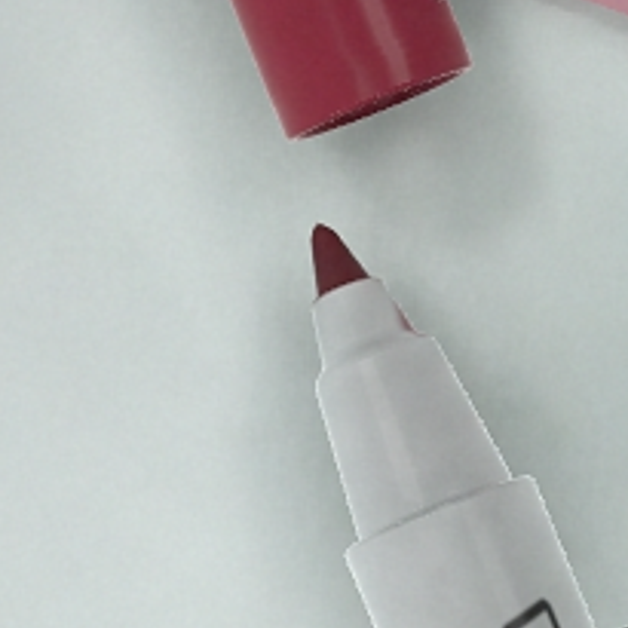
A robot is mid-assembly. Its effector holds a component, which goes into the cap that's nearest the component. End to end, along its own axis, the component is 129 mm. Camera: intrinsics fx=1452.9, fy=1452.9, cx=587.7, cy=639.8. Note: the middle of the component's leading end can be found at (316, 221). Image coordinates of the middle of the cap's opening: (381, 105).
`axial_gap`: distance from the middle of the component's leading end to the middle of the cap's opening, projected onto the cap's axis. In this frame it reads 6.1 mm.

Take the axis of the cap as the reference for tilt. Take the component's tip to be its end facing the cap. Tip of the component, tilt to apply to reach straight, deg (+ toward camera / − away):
15°
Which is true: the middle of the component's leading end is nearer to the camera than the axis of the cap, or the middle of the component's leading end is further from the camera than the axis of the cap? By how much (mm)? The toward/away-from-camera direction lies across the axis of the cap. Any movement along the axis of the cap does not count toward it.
Unclear from this view: probably between 8.0 mm nearer and 7.0 mm further. I'd look again from closer, or from another side.
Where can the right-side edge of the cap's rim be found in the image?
(463, 71)
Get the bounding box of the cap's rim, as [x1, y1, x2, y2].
[298, 71, 462, 138]
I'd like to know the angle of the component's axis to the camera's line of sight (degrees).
74
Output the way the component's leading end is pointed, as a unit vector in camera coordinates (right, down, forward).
[-0.38, -0.92, -0.05]
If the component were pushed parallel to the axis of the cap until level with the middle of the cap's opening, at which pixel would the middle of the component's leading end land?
(284, 145)
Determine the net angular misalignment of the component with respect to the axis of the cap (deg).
15
